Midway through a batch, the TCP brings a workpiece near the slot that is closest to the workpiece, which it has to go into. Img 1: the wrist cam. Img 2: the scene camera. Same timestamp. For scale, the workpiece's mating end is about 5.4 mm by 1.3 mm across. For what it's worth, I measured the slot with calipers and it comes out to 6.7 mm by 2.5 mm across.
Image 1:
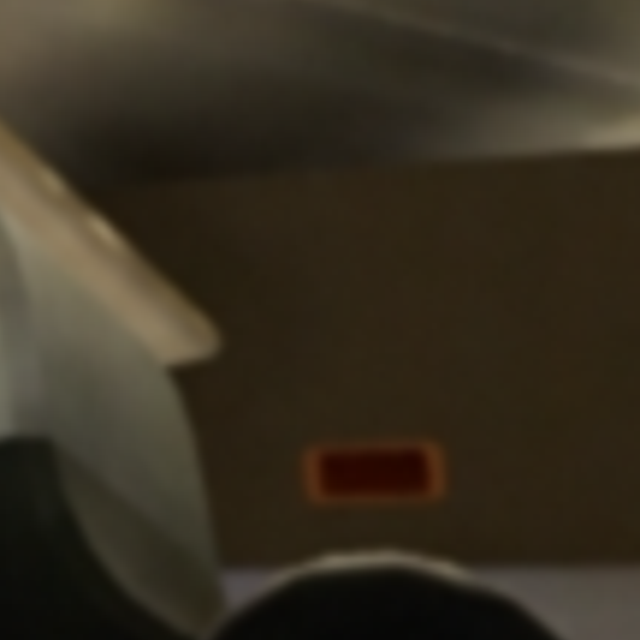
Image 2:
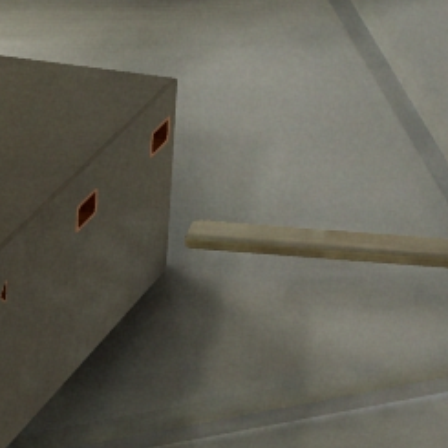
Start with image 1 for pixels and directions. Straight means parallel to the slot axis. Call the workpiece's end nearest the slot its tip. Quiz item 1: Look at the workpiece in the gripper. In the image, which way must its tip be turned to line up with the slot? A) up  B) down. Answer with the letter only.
B
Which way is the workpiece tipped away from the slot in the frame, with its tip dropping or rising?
rising
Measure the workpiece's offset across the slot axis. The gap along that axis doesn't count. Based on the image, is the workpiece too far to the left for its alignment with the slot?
Yes
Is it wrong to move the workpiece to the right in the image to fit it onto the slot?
No
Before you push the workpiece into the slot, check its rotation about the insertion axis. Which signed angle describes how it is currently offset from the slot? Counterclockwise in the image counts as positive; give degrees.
+8°
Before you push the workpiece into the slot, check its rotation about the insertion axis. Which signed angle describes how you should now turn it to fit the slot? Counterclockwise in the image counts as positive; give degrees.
-8°
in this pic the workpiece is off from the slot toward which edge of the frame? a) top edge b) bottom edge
a
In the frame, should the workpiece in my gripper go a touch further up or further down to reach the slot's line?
down
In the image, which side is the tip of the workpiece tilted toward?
Right
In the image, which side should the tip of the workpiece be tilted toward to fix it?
Left
